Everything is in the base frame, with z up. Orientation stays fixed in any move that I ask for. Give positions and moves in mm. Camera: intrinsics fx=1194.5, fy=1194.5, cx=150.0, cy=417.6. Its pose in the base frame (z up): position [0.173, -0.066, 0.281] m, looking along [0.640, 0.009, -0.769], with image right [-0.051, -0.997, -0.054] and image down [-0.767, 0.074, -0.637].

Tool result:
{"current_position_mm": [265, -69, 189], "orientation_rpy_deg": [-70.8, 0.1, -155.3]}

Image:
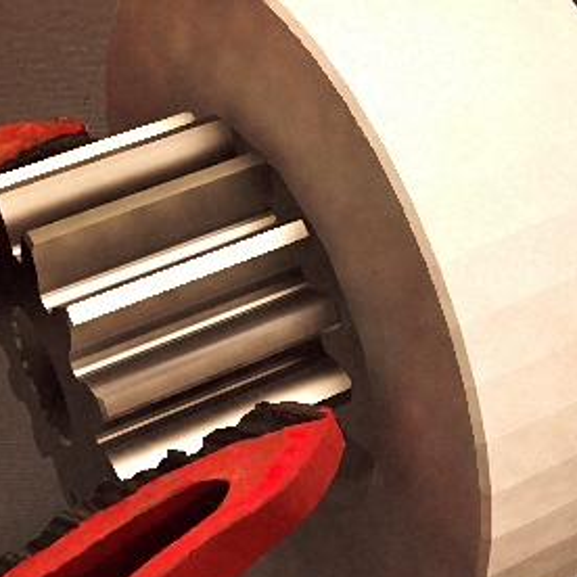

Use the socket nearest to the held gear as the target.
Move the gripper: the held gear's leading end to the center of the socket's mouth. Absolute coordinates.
[265, -70, 185]
